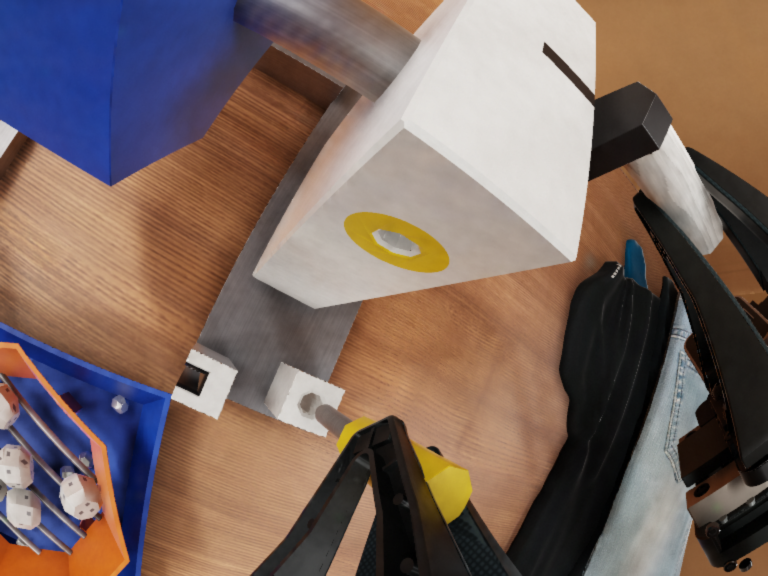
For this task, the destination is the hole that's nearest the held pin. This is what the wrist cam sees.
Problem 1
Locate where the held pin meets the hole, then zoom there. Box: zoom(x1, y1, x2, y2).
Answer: zoom(260, 370, 360, 470)
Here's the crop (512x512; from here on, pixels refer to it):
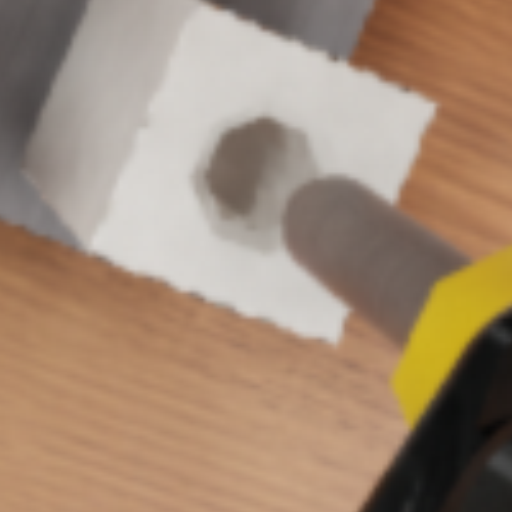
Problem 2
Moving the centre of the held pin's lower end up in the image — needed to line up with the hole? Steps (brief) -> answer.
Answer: Leading end at (308, 207), hole at (267, 177)
Gap along the axis ≈ 17.7 mm
Pushed straight in, it lands at (248, 166)
Its miss has a component of 12.3 px up in the image
Scale that way ≈ 11.29 px/mm
Offset = 12.3 / 11.29 = 1.1 mm
Final answer: no
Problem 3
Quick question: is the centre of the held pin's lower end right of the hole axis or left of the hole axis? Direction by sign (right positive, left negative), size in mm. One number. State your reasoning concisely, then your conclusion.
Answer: Leading end at (308, 207), hole at (267, 177)
Gap along the axis ≈ 17.7 mm
Pushed straight in, it lands at (248, 166)
Its miss has a component of 18.9 px left
Scale that way ≈ 11.19 px/mm
Offset = 18.9 / 11.19 = 1.7 mm
Final answer: -1.7
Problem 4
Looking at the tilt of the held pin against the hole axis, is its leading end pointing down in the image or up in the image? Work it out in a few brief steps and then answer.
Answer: Leading end at (308, 207)
20 mm back along its center line: (412, 287)
If it were straight, that would be at (395, 264)
The difference has a component of 24.3 px down in the image
At about 13.99 px/mm, that's 24.3 / 13.99 = 1.7 mm
Its tail end leans asin(1.7 / 20) = 5° that way, so its leading end points up in the image
Final answer: up
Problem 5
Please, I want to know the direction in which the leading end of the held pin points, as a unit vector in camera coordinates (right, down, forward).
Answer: [-0.50, 0.01, 0.87]
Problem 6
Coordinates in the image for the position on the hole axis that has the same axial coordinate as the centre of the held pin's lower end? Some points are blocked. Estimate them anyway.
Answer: (329, 219)
